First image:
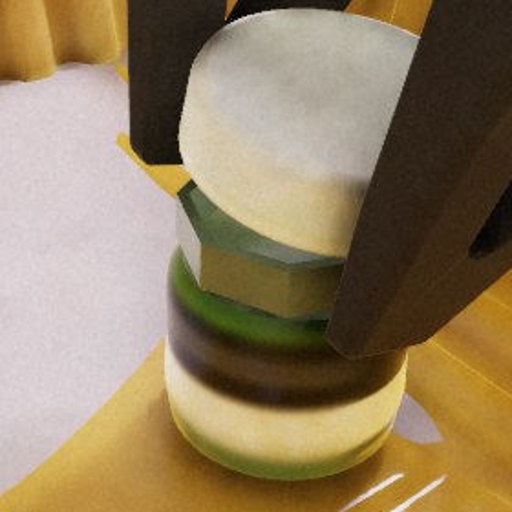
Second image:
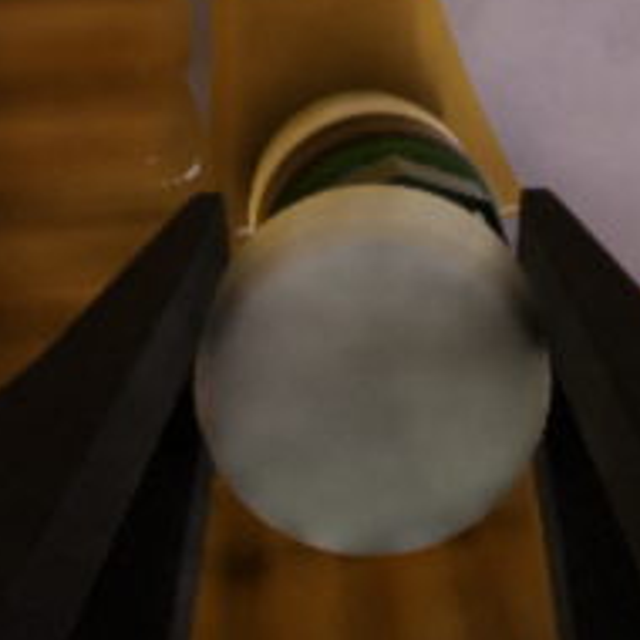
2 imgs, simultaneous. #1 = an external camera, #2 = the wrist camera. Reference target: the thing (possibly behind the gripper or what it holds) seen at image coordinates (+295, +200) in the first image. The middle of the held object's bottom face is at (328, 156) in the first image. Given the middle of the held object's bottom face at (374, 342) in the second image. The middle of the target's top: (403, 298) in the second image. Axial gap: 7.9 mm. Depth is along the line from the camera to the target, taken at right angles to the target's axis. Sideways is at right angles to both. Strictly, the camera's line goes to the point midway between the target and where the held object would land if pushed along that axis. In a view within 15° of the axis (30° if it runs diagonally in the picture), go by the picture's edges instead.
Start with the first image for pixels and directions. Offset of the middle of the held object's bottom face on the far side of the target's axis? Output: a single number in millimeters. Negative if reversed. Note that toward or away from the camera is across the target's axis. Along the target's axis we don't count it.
-3
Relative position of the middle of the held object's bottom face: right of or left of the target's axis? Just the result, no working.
Right
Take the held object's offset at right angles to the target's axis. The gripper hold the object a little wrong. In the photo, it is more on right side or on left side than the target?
Right side
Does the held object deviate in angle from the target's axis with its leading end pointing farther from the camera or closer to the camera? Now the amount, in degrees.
6 deg farther
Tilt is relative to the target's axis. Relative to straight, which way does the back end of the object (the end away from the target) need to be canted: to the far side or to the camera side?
Far side
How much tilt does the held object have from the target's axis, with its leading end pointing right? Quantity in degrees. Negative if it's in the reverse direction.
-10
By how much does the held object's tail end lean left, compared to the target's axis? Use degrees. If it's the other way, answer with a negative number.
-10
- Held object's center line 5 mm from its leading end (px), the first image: (339, 119)
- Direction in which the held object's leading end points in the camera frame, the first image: [-0.16, 0.76, 0.64]
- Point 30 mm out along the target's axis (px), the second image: (484, 475)
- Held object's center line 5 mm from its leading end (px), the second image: (373, 371)
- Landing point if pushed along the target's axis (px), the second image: (360, 304)
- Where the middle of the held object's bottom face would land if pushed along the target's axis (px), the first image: (324, 217)
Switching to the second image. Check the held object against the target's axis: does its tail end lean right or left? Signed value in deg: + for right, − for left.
-11
